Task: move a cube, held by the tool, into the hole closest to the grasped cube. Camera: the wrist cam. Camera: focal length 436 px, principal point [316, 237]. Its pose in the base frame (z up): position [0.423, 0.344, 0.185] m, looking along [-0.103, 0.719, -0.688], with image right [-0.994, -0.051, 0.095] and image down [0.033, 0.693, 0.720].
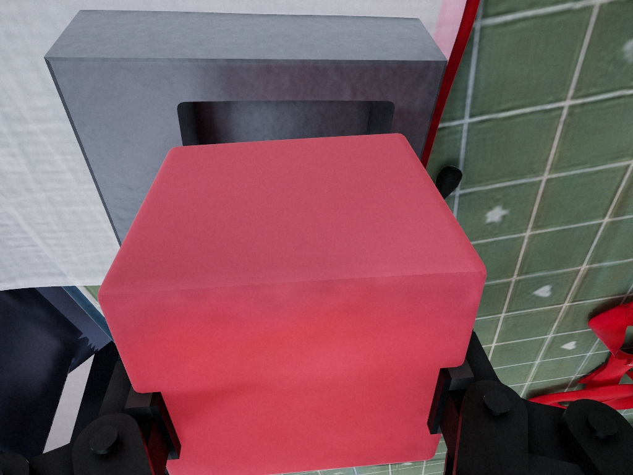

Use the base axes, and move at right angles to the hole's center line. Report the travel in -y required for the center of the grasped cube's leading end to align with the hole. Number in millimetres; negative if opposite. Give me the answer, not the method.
-6.7

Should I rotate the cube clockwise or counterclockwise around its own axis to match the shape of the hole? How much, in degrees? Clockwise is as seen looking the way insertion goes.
Clockwise, 3 deg

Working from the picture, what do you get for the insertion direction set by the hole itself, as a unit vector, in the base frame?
[0.00, 0.00, -1.00]

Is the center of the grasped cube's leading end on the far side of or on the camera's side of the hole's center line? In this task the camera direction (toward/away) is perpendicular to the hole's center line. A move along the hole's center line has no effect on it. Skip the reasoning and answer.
Camera's side

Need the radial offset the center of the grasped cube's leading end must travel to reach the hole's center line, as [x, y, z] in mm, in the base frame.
[-0.2, 6.7, 0.0]

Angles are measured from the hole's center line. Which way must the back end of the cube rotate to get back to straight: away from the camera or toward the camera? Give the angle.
Away from the camera, 10°

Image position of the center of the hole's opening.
[287, 185]

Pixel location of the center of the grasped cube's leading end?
[291, 230]

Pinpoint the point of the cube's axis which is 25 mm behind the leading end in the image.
[294, 278]

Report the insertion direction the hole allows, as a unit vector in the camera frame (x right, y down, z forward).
[-0.10, -0.72, 0.69]

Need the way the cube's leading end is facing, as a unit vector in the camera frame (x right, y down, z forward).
[-0.09, -0.59, 0.80]

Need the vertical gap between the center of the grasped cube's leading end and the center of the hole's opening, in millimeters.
33.1 mm

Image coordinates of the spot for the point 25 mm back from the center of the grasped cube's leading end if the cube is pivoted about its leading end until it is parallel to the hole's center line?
[295, 288]
